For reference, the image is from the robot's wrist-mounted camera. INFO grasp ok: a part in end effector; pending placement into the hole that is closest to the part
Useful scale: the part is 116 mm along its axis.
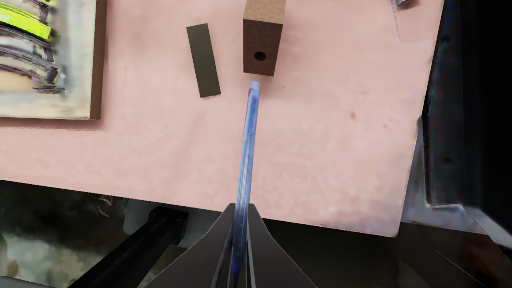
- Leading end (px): [254, 84]
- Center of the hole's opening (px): [260, 56]
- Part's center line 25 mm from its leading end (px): [251, 118]
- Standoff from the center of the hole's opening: 22.4 mm
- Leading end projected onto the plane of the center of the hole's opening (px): [259, 59]
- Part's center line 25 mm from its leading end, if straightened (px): [249, 117]
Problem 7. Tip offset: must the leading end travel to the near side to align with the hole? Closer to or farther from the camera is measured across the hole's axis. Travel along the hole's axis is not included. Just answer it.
Yes
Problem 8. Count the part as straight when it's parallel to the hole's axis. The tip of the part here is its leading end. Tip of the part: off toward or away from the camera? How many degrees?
Toward, 4°
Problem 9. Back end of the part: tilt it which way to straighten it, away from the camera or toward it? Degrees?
Toward the camera, 4°
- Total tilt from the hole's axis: 5 deg
